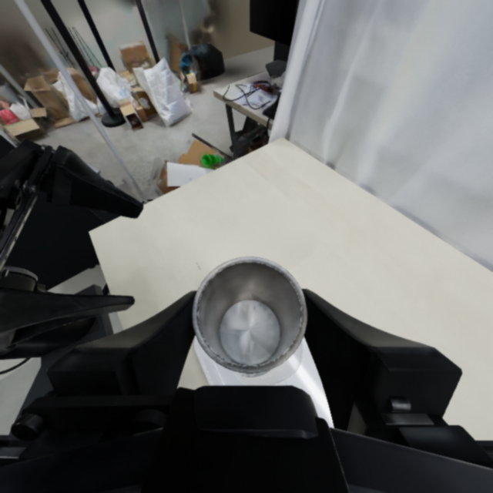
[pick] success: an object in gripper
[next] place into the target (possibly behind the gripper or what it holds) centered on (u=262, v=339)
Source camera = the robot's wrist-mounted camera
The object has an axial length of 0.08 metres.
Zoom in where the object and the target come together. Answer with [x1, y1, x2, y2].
[150, 260, 310, 420]
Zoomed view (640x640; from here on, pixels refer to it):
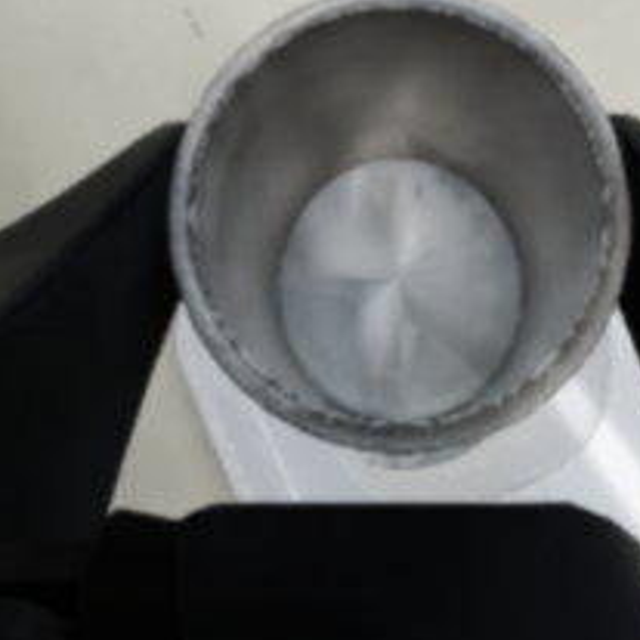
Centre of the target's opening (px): (450, 316)
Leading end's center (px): (399, 290)
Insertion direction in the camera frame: [0.02, 0.49, 0.87]
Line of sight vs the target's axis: 3 degrees
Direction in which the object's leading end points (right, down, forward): [0.02, 0.62, 0.79]
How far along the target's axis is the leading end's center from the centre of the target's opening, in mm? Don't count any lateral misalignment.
Can't tell exactly from nearly end-on: probably 0 to 14 mm. A side view would settle it.
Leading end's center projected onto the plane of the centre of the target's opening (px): (400, 293)
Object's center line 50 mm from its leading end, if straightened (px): (397, 275)
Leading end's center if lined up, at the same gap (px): (452, 314)
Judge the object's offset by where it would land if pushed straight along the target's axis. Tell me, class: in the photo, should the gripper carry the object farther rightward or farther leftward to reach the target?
It should carry it farther rightward.
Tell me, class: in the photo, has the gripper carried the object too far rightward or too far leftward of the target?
It has carried it too far leftward.
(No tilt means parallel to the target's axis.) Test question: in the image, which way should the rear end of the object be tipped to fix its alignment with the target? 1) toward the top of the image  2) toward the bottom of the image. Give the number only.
2
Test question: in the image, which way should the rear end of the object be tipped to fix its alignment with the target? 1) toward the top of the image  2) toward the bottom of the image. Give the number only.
2
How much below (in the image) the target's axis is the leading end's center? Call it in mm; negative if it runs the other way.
-5
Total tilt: 9 degrees
